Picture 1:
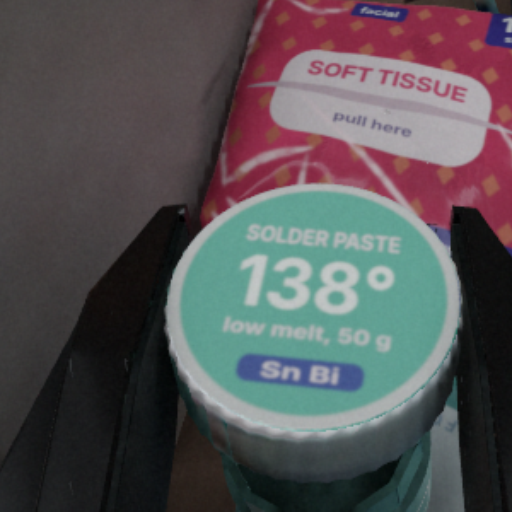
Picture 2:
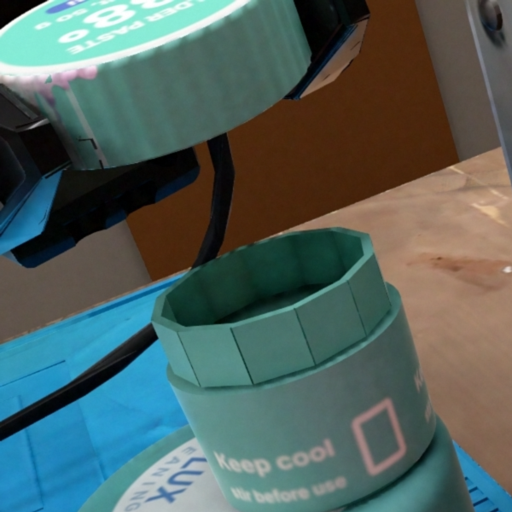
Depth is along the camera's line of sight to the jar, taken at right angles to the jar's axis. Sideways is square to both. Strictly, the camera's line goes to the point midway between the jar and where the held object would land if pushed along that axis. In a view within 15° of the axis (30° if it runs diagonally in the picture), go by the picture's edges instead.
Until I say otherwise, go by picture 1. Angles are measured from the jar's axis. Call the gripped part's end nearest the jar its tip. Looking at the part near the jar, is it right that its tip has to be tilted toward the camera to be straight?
No
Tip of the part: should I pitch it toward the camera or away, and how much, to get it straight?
Away, 6°
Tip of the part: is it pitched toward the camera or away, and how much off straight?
Toward, 6°
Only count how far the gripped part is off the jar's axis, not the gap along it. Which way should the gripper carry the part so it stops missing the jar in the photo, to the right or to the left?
It should carry it to the left.
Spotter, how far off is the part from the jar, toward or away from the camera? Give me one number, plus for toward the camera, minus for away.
+1 mm
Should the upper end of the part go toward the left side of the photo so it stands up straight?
Yes
